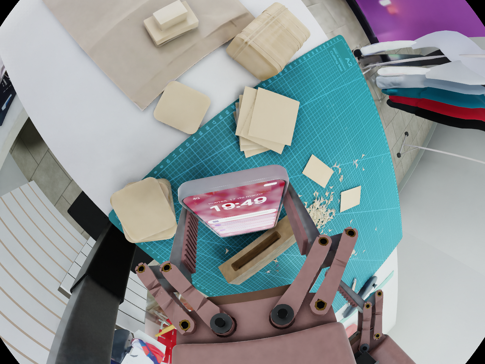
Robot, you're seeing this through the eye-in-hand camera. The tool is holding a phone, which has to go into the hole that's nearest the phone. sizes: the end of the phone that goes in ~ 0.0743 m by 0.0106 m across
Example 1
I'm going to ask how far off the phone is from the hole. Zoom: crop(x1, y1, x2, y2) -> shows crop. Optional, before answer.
crop(100, 130, 310, 340)
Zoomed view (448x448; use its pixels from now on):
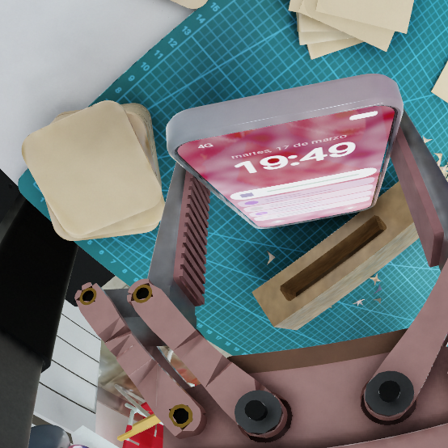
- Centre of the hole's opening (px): (333, 258)
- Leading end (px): (314, 212)
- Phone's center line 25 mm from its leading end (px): (311, 203)
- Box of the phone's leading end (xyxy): [263, 194, 365, 229]
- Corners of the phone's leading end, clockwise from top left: (263, 213), (361, 194), (365, 210), (265, 229)
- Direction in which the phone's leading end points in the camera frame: [0.09, 0.43, 0.90]
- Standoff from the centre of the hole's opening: 7.5 mm
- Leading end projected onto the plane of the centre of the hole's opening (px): (317, 216)
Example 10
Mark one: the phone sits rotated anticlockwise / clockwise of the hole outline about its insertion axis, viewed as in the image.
clockwise
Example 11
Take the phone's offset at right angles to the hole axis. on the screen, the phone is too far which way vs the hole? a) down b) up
b
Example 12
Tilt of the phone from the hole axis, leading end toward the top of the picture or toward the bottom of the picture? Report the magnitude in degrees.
7° up
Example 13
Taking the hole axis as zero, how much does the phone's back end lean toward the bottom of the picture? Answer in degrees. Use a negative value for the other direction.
7
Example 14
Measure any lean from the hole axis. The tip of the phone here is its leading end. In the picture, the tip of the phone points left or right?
left
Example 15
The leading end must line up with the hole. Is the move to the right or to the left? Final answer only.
Right
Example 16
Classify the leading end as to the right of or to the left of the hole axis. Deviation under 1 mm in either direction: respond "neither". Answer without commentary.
Left
